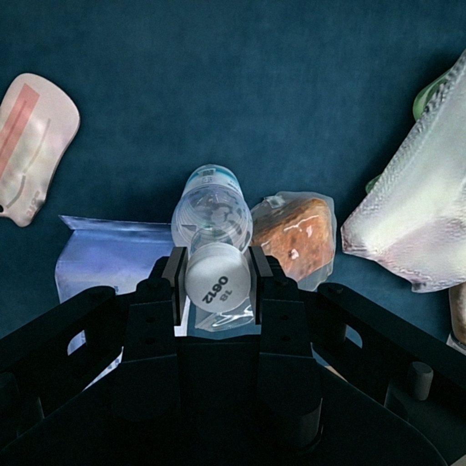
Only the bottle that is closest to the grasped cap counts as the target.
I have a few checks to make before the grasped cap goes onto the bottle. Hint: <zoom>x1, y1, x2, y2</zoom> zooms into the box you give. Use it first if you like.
<zoom>160, 210, 280, 330</zoom>
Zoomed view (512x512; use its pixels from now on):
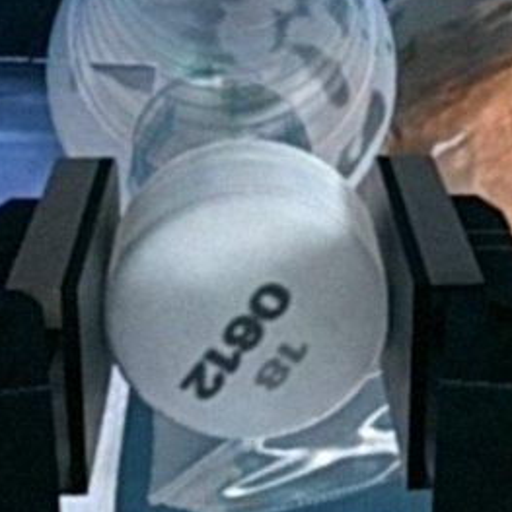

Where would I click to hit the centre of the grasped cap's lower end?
x=245, y=254

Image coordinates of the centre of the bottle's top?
x=220, y=198

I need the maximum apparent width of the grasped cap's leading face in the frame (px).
260 px

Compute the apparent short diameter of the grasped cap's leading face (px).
229 px

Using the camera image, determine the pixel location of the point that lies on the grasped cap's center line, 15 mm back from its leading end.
x=246, y=320

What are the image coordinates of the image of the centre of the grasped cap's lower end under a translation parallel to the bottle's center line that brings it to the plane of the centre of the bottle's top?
x=243, y=171

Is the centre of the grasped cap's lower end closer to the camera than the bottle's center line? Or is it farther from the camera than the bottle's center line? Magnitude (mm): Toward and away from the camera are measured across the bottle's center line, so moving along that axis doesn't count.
closer, 4.1 mm

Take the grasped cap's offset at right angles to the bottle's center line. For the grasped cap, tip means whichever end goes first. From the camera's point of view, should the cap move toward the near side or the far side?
Toward the far side.

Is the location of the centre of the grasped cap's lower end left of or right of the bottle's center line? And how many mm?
right, 3.1 mm
